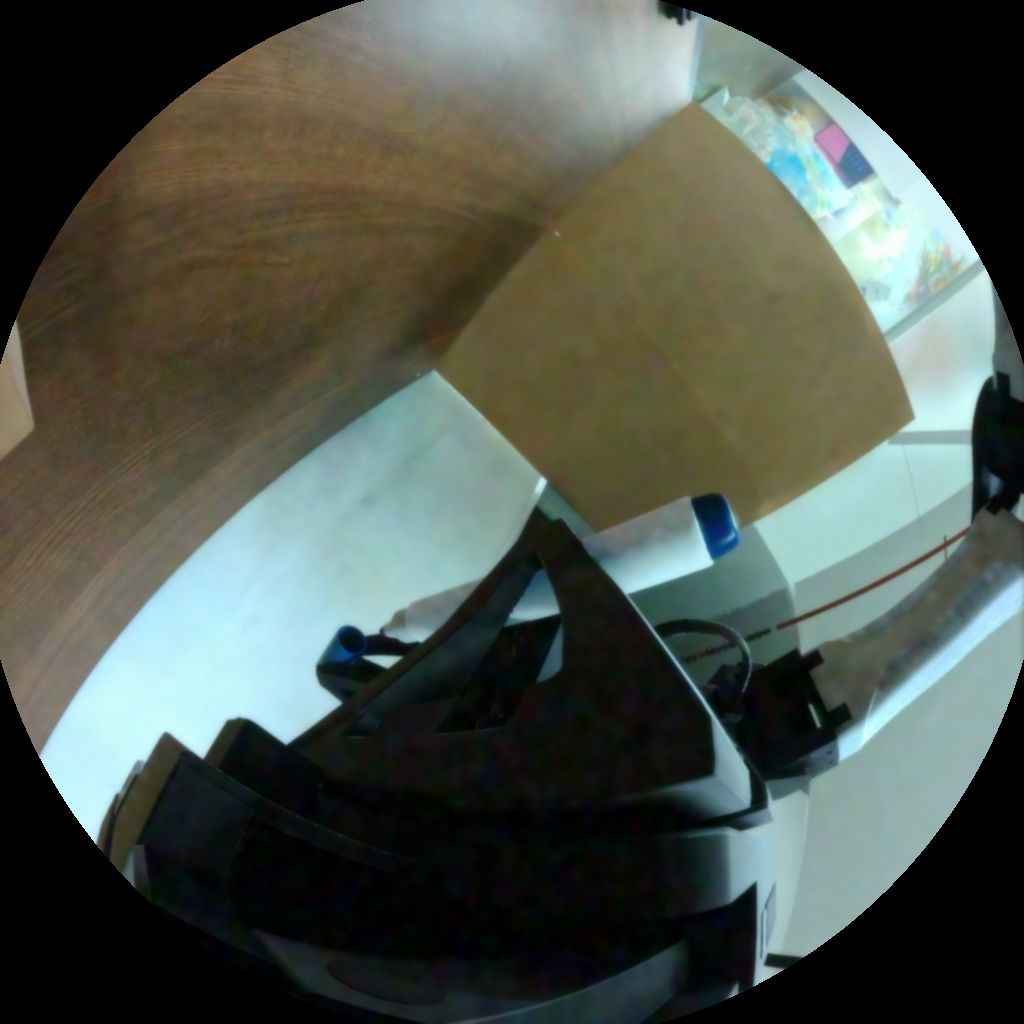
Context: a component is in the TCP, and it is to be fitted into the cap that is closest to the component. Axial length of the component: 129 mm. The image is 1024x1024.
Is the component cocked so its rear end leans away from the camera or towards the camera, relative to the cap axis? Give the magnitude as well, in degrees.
11° towards
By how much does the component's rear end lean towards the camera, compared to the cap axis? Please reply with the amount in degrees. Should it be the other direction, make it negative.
11
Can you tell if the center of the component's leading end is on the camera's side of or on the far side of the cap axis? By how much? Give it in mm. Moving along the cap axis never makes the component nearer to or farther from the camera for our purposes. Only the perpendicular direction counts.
3.9 mm to the camera's side
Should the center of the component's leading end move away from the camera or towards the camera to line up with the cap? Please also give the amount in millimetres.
3.9 mm away
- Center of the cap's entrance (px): (351, 639)
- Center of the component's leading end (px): (380, 631)
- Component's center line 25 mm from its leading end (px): (417, 622)
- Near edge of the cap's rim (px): (344, 648)
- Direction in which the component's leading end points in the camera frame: [-0.78, 0.36, 0.51]
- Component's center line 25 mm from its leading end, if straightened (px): (409, 600)
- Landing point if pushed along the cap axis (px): (359, 655)
